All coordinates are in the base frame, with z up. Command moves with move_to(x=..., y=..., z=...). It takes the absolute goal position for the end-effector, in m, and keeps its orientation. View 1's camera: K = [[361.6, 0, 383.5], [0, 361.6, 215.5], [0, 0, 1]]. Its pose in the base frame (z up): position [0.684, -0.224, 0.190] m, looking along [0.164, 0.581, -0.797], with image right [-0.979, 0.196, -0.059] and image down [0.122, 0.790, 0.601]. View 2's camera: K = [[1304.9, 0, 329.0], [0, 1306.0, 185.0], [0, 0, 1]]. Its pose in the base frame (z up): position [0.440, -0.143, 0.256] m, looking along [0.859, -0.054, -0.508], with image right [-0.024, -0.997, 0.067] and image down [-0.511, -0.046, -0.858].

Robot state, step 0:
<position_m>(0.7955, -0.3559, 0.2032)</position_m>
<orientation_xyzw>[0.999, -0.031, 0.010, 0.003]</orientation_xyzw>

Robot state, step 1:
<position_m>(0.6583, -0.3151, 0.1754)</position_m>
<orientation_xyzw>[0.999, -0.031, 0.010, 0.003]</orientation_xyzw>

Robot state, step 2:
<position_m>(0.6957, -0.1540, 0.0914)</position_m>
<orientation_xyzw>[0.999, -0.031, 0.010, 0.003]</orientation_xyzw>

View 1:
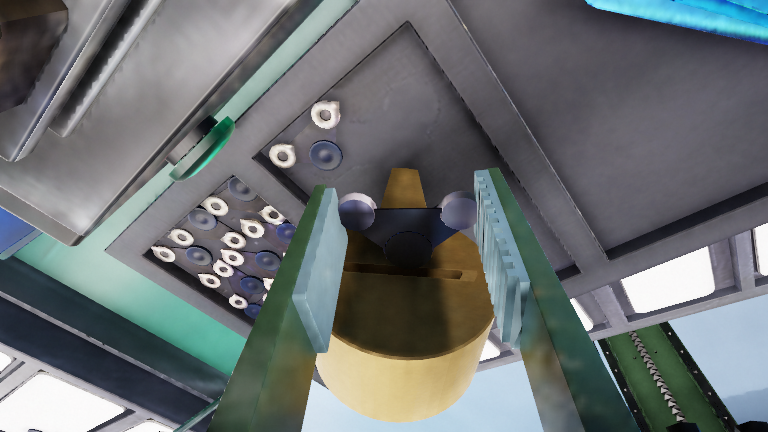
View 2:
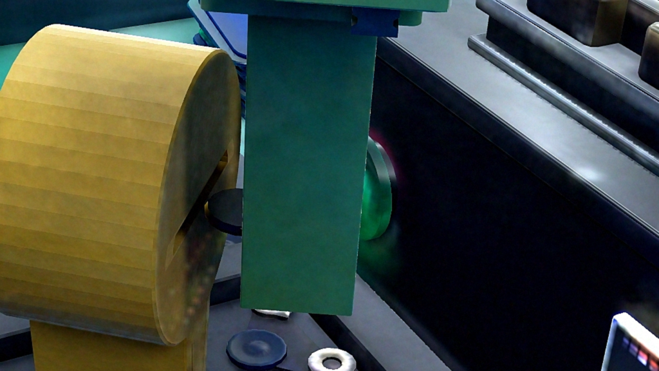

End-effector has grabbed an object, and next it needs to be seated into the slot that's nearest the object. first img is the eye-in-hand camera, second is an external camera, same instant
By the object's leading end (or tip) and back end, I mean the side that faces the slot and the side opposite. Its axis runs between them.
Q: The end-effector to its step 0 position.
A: move_to(x=0.7955, y=-0.3559, z=0.2032)
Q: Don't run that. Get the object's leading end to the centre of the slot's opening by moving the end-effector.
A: move_to(x=0.6984, y=-0.1533, z=0.0915)
